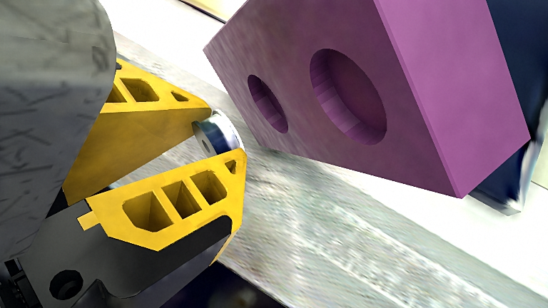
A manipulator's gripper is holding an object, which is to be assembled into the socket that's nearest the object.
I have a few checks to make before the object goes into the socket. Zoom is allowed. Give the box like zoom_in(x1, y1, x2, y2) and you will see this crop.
zoom_in(170, 40, 320, 190)
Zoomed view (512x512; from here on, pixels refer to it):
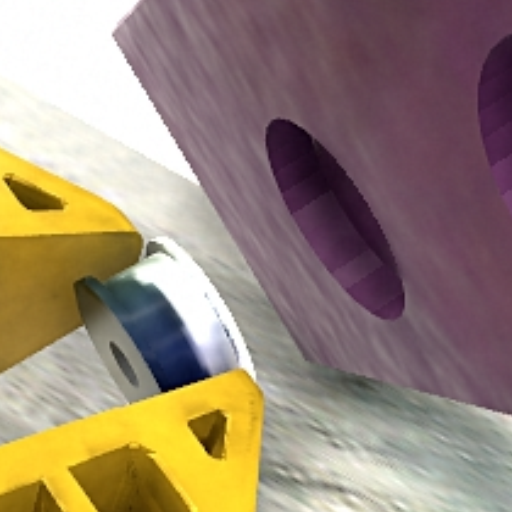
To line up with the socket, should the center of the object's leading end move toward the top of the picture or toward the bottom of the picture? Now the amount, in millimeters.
up, 1.4 mm
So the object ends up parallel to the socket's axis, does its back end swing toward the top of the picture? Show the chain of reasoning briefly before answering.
Leading end at (203, 320)
10 mm back along its center line: (130, 362)
If it were straight, that would be at (131, 366)
The difference has a component of 4.5 px toward the top of the picture
At about 8.72 px/mm, that's 4.5 / 8.72 = 0.5 mm
Its back end leans asin(0.5 / 10) = 3° that way, so its leading end points toward the bottom of the picture
So: no
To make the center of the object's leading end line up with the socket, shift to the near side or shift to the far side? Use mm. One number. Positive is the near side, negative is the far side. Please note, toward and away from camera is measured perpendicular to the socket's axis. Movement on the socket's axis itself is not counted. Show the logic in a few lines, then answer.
Leading end at (203, 320), socket at (333, 222)
Gap along the axis ≈ 19.0 mm
Pushed straight in, it lands at (332, 236)
Its miss has a component of 7.9 px to the far side
Scale that way ≈ 2.49 px/mm
Offset = 7.9 / 2.49 = 3.2 mm
So: 3.2
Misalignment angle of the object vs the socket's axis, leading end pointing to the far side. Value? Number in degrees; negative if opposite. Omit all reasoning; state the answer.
5
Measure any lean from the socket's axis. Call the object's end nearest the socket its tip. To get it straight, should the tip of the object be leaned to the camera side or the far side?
Lean it 5° to the camera side.
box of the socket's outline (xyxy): [266, 118, 404, 321]
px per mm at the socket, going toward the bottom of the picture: 8.5
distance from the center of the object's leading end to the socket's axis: 3.5 mm
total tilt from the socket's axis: 6°
